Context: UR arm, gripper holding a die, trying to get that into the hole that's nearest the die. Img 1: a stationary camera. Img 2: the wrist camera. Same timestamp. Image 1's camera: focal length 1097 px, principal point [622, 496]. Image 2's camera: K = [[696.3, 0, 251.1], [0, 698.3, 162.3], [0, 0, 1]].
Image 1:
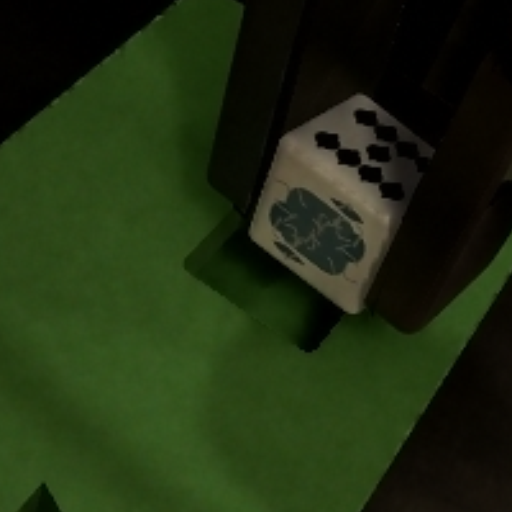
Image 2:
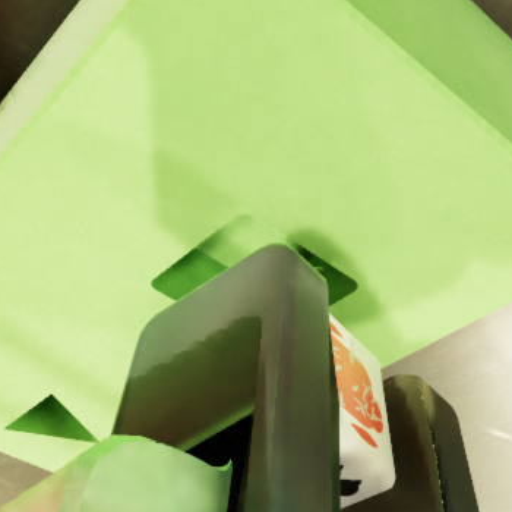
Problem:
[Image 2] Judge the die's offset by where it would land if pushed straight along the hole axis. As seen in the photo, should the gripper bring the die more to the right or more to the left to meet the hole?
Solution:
It should bring it more to the left.
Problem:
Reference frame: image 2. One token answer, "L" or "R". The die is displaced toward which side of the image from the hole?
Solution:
R
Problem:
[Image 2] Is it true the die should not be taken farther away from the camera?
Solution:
Yes
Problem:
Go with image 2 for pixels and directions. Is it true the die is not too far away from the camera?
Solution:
No
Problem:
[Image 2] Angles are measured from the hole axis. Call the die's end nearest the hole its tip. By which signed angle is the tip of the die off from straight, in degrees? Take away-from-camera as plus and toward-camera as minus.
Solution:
+9°
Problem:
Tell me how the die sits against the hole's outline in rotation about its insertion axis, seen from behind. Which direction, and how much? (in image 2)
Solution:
Clockwise, 9 degrees
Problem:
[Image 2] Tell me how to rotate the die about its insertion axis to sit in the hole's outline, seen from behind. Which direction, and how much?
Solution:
Counterclockwise, 9 degrees
